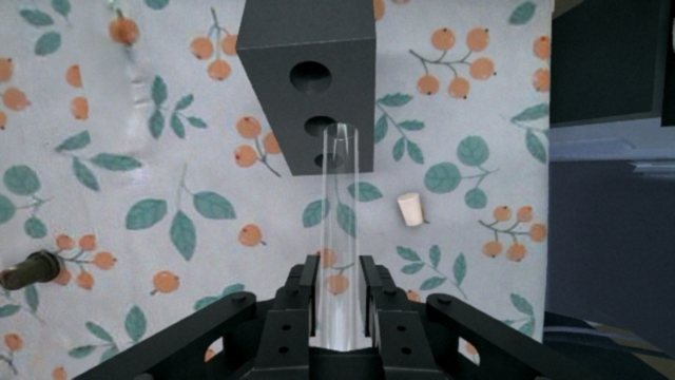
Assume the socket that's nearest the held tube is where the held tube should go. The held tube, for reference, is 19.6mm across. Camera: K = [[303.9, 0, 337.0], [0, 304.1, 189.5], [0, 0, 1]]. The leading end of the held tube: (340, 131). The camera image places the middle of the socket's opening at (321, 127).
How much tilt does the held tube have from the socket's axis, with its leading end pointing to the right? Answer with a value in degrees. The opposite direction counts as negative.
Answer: 0.4
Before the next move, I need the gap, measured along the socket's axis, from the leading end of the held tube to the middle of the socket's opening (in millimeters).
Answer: 4.5 mm
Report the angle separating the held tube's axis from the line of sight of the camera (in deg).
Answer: 61.3 deg
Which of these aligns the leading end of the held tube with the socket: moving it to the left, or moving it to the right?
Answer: Left
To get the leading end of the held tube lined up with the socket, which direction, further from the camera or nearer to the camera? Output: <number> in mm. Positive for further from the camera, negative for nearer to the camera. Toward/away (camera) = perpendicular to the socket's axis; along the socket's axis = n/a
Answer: 2.1
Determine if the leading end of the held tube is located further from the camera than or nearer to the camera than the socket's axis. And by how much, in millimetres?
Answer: Nearer, 2.1 mm
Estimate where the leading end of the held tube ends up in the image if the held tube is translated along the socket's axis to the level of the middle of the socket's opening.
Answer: (340, 125)
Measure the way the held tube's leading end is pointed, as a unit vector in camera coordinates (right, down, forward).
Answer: [0.01, -0.95, 0.31]
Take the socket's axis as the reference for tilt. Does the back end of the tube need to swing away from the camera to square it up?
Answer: No
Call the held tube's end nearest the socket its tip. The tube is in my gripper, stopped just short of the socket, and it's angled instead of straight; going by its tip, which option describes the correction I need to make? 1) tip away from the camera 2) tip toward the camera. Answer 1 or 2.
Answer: 1
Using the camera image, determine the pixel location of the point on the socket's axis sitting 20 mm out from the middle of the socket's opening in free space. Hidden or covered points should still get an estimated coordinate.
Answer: (320, 155)
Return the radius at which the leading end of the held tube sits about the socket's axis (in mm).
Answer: 11.7 mm
